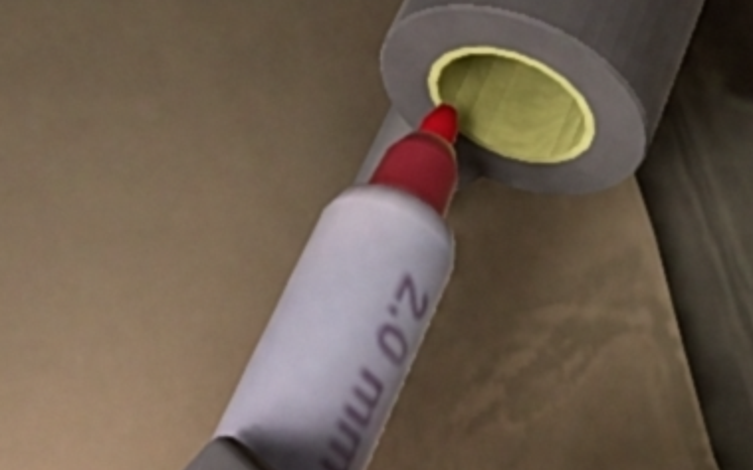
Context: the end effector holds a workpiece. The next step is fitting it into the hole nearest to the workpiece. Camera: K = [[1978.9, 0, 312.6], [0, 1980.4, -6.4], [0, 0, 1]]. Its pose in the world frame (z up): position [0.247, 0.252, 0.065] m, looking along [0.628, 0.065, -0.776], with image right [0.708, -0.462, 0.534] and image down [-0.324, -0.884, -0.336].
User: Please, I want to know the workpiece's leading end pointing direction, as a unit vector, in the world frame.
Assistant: [0.86, 0.50, 0.02]
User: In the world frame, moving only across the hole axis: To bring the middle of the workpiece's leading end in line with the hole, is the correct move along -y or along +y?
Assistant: -y
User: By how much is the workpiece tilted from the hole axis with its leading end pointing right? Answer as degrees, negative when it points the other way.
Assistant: 0.0
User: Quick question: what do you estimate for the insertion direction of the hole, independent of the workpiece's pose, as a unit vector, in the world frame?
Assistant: [0.87, 0.49, 0.00]
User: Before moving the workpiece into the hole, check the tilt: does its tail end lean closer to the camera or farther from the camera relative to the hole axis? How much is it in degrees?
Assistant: farther, 1.3 degrees
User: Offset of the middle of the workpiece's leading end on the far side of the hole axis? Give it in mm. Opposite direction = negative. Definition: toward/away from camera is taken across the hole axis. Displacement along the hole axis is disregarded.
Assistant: 3.2
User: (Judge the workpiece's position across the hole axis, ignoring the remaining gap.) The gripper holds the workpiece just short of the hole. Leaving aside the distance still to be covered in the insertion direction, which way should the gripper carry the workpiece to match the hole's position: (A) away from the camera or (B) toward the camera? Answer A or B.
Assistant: B
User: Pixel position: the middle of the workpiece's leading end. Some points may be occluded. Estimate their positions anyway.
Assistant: (449, 107)
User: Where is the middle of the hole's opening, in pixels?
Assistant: (510, 106)
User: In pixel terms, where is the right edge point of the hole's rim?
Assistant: (582, 139)
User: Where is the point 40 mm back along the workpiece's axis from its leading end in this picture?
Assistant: (317, 392)
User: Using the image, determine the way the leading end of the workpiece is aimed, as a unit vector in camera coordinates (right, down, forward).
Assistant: [0.39, -0.73, 0.56]
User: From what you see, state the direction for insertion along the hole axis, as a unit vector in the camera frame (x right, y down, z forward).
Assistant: [0.39, -0.72, 0.58]
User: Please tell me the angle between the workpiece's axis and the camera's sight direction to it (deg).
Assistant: 57.2 degrees
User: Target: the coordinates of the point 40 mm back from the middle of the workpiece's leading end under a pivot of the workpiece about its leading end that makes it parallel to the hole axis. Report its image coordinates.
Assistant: (319, 389)
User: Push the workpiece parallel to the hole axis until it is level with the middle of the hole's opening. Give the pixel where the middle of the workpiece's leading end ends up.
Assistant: (453, 97)
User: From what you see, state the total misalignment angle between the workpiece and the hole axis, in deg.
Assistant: 1.3 degrees
